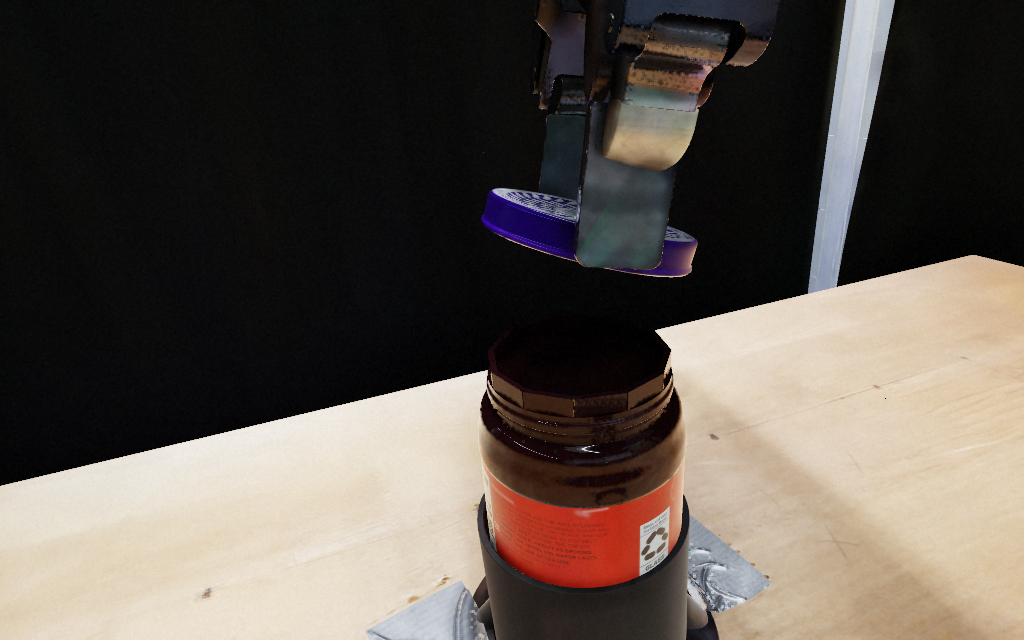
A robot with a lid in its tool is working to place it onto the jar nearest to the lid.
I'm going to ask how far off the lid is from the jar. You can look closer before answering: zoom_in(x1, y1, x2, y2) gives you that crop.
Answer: zoom_in(390, 150, 700, 460)
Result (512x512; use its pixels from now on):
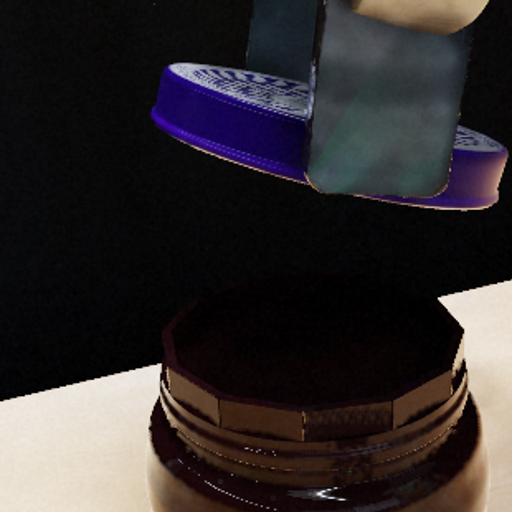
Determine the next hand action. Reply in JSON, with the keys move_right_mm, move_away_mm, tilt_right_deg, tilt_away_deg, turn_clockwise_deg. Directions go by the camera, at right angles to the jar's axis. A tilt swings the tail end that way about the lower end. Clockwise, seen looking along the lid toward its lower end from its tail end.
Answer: {"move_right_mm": -3.3, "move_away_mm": -6.5, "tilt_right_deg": -16, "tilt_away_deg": -7, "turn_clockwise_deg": 0}
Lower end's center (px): (321, 154)
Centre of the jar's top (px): (308, 330)
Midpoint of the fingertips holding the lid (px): (318, 178)
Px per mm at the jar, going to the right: 5.1
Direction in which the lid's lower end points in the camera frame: [-0.21, 0.93, 0.31]
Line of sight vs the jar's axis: 62 degrees
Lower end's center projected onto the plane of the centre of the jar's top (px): (325, 315)
